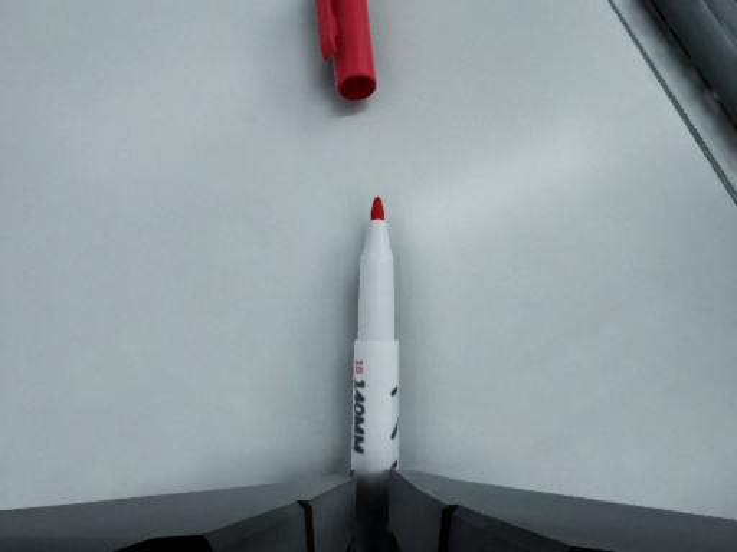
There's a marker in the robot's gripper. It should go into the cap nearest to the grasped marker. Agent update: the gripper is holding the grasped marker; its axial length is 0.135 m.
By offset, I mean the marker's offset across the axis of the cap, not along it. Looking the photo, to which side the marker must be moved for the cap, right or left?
Left
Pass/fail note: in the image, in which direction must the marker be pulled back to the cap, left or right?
Left
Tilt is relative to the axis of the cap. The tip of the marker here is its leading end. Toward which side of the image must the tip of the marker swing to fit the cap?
Left
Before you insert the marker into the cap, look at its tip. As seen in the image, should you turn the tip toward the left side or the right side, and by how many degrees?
The left side, 7.6 degrees
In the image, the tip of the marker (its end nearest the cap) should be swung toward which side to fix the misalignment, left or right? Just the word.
left
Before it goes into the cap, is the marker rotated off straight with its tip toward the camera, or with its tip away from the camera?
It's rotated with its tip away from the camera.
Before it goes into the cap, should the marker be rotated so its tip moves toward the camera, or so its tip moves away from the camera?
It should be rotated so its tip moves toward the camera.
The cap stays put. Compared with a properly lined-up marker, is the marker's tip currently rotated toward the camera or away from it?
The tip is rotated 4.2° away from the camera.
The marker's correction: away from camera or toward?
Away from the camera.
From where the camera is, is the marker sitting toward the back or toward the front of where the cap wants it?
front
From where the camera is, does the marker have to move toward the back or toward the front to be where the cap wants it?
back
